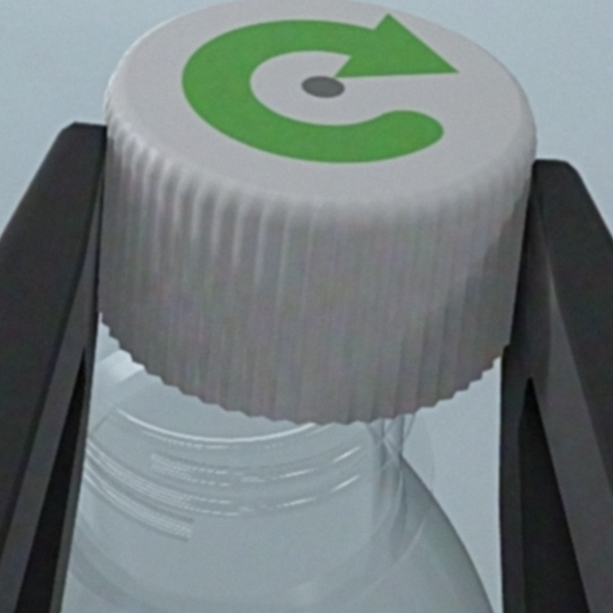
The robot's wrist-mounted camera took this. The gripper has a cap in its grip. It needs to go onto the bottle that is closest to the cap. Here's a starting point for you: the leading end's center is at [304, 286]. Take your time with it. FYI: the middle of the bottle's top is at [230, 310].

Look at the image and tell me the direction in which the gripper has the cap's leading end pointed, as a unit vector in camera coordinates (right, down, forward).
[-0.08, 0.93, 0.35]

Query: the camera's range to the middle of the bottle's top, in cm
16.2 cm

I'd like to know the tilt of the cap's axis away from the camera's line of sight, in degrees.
55

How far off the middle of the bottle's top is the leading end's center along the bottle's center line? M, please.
0.0049 m

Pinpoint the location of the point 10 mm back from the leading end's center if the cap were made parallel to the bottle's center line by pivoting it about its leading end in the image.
[305, 183]

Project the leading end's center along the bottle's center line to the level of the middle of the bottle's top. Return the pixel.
[303, 334]

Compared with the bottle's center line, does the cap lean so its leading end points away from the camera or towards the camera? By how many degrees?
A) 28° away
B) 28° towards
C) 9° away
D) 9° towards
D

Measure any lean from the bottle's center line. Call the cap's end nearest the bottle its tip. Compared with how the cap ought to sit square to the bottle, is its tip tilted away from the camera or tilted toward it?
Toward it

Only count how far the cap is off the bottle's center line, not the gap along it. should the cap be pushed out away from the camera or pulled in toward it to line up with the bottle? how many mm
pushed out away from the camera, 2.5 mm

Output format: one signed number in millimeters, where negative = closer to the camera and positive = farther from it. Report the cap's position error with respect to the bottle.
-2.5

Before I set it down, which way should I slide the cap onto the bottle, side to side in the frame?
Left

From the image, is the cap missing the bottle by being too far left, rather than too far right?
No

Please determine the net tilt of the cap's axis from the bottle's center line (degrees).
10
